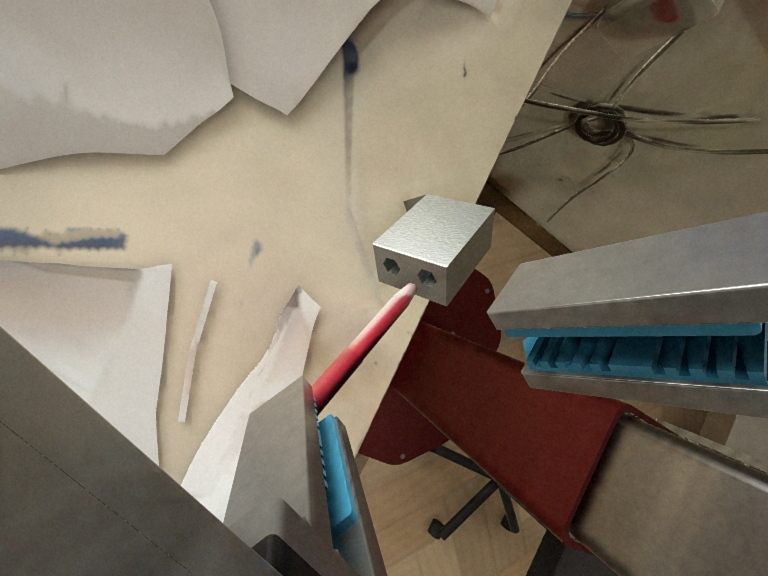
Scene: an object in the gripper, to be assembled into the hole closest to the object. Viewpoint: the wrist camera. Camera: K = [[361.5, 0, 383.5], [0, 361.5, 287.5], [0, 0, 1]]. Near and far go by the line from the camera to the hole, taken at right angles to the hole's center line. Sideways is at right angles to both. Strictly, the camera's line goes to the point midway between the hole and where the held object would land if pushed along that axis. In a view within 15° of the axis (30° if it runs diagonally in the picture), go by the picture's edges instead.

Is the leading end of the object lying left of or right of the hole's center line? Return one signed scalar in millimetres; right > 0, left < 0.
-2.3
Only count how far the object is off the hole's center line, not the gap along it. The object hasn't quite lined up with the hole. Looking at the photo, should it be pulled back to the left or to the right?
It should be pulled back to the right.
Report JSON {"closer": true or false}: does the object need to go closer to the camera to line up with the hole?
{"closer": true}
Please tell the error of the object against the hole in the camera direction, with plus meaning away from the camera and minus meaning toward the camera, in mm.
+6.6 mm
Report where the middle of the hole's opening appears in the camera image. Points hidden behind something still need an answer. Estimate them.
[426, 278]
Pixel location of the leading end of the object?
[415, 284]
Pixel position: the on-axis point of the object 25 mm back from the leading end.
[387, 316]
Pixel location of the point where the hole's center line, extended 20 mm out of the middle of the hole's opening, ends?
[405, 303]
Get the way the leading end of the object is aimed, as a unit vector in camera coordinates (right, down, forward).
[0.56, -0.59, 0.58]
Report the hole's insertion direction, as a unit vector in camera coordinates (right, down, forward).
[0.56, -0.60, 0.57]
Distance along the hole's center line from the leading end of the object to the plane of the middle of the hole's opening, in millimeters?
2.1 mm
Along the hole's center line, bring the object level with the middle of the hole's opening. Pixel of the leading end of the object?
[417, 281]
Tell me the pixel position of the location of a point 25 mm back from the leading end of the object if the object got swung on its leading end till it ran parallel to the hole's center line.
[387, 316]
